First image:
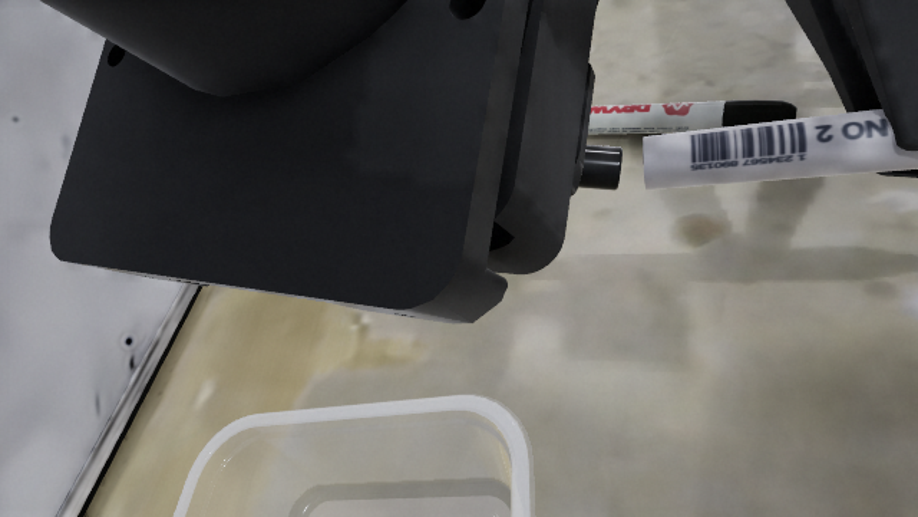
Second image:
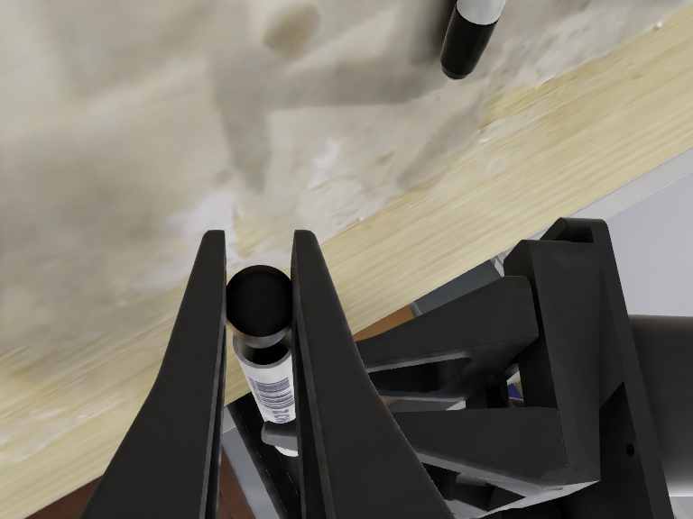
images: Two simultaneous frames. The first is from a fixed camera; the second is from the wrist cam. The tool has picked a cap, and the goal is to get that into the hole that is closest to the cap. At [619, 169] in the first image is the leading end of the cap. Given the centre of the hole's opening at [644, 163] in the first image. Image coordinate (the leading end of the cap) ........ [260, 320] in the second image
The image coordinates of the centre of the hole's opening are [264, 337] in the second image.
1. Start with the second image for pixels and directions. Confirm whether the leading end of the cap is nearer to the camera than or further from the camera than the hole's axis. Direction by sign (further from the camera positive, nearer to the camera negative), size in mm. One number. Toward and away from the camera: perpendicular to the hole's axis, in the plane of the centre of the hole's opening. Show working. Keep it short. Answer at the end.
The second image: leading end at [260, 320], hole at [264, 337]
The first image: leading end at [619, 169], hole at [644, 163]
Let g be the gap along the axis, d the offset away from the second image's camera, and s the offset to the right in the second image
s ≈ 0.2 mm
In the second image it looks 3.7 mm out along the axis: 0.35 g + 0.94 d = 3.7
In the first image it looks 6.5 mm out along the axis: 1.0 g - 0.04 d - 0.03 s = 6.5
Solving: g = 6.6 mm, d = 1.5 mm
Final answer: 1.5
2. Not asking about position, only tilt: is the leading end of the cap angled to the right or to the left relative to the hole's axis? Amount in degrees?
left, 2°
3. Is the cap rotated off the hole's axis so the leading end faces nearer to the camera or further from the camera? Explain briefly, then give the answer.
If it were straight, the cap would be seen about 22° from end-on
It's seen about 9° from end-on
Its tail end leans 22 - 9 = 13° nearer to the camera, so its leading end points further from the camera
Final answer: further
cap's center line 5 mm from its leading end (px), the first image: [601, 167]
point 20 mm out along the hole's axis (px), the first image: [569, 171]
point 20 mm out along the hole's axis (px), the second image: [254, 303]
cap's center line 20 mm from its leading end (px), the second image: [260, 303]
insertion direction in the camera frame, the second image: [0.00, 0.43, 0.90]
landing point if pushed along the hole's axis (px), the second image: [263, 331]
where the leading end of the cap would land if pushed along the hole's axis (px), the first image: [645, 166]
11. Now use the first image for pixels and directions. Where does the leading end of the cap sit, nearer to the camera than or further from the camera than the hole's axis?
further
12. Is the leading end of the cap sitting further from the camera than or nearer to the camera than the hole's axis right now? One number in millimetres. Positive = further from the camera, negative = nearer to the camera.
1.3
